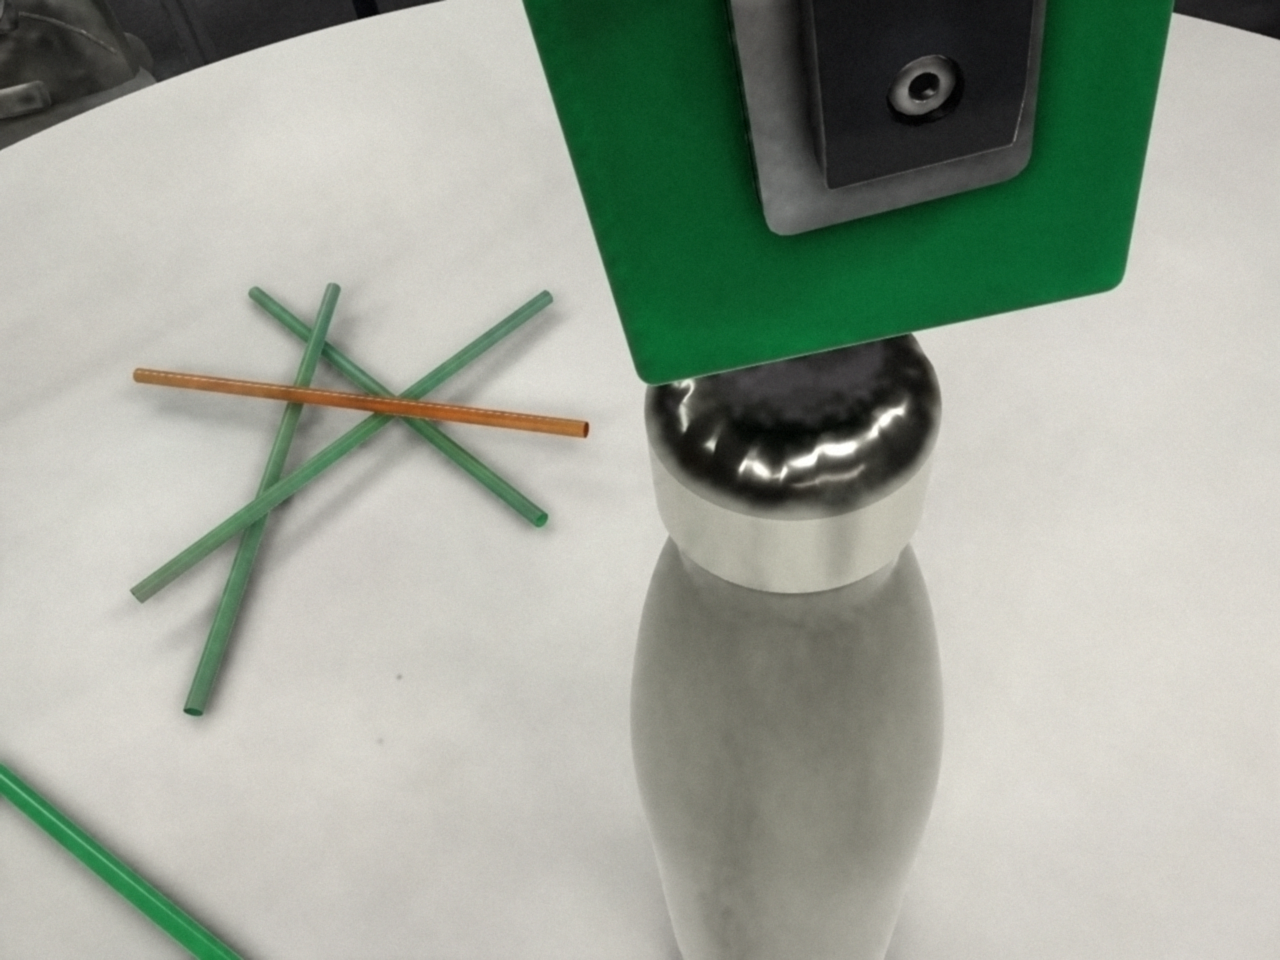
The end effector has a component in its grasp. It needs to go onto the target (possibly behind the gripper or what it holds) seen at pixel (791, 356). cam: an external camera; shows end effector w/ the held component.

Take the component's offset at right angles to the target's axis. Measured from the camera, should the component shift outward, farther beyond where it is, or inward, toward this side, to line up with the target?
Outward
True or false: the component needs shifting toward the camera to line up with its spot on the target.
False
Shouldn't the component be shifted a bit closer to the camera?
No
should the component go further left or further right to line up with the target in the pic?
further left
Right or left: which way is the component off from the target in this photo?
It's off to the right.
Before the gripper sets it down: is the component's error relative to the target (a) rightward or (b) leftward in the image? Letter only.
a
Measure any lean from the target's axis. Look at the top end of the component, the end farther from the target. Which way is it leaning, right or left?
Left
